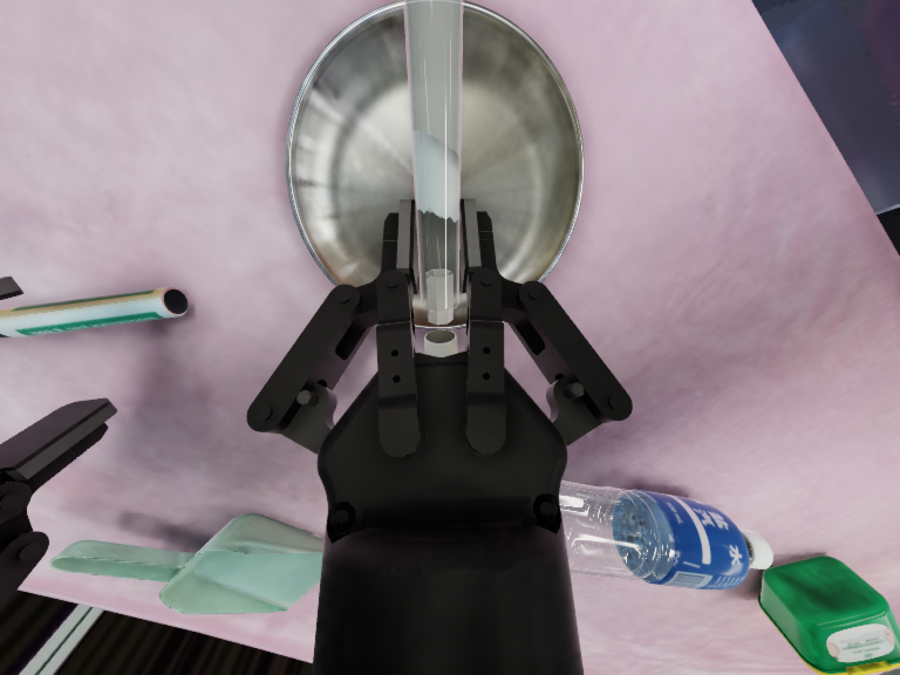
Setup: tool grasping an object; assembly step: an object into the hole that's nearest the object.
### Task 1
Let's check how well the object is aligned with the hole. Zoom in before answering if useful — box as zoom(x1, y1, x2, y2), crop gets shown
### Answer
zoom(390, 230, 540, 380)
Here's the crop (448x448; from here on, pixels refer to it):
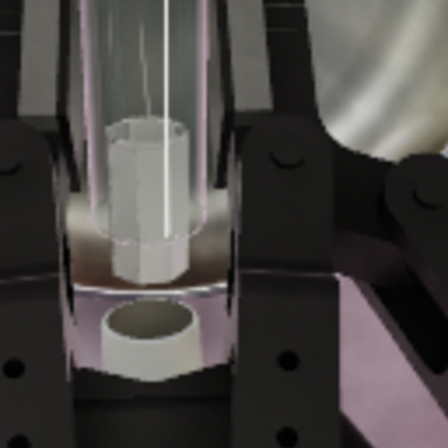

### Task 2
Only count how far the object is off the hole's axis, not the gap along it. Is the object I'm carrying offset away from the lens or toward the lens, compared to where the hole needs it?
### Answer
It's offset away from the lens.

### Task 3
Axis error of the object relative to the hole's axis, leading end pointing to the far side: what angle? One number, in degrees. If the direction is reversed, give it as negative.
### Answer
+5

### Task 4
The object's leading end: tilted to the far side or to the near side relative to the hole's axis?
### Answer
far side

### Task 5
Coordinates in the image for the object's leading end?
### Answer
(149, 265)

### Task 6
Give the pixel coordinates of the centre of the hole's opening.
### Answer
(150, 318)

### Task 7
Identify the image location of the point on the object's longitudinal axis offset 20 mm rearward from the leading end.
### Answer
(147, 164)

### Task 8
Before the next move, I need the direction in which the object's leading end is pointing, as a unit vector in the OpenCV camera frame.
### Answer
[0.00, 0.84, 0.54]

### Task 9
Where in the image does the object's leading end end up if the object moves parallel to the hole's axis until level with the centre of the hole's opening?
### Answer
(151, 302)
